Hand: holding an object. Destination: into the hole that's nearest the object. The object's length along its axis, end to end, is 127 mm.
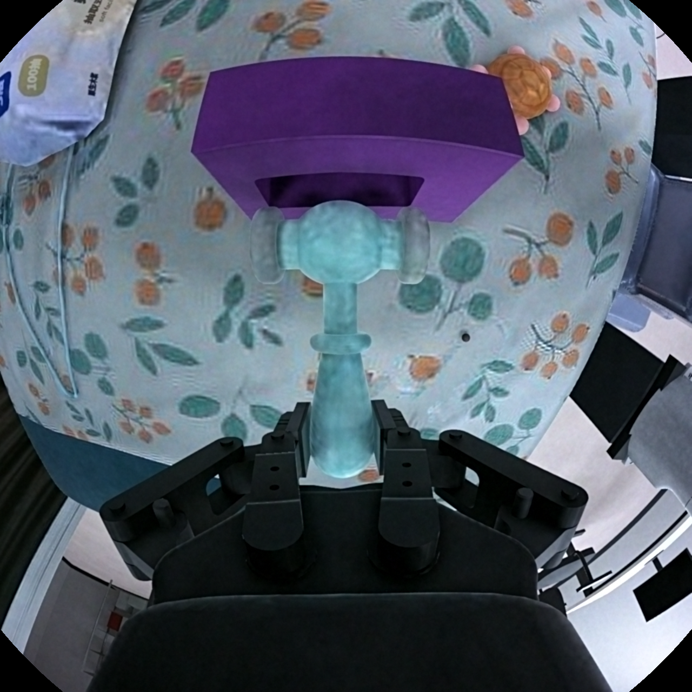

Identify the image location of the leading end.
(339, 202)
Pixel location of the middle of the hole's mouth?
(339, 191)
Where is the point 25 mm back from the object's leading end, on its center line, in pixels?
(339, 257)
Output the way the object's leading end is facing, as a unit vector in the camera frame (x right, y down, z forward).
[0.00, -0.99, -0.15]
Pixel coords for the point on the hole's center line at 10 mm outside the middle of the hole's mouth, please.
(339, 211)
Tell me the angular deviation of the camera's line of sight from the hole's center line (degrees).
65
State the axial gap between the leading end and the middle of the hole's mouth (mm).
8.2
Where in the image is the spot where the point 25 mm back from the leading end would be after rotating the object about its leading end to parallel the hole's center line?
(340, 256)
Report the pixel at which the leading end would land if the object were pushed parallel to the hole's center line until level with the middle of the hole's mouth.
(339, 186)
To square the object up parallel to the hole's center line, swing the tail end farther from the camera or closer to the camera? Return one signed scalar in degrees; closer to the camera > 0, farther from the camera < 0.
5
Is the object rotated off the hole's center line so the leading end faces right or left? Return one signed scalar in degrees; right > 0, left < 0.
1
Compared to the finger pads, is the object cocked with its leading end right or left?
right
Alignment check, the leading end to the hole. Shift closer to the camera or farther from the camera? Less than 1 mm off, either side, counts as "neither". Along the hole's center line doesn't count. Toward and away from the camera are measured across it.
farther
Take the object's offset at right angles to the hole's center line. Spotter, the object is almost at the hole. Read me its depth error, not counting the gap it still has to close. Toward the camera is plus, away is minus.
+5.7 mm
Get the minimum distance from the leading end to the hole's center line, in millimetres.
5.7
